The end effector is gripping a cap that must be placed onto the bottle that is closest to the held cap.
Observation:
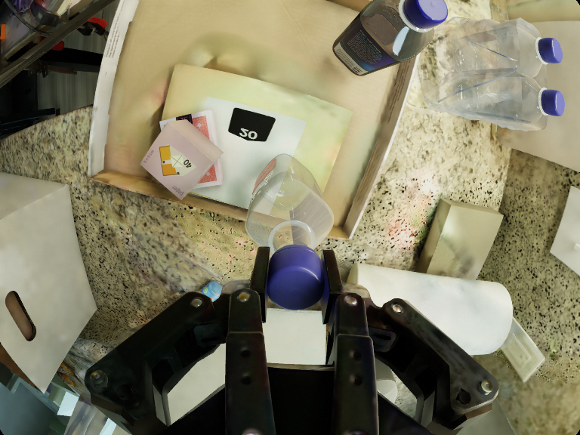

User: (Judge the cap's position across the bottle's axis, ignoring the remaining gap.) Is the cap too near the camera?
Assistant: Yes

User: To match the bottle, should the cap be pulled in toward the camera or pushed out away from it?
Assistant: Pushed out

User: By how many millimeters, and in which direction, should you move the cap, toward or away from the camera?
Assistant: 5 mm away from the camera

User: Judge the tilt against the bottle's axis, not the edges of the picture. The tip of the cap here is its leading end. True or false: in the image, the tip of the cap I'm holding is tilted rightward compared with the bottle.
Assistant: True
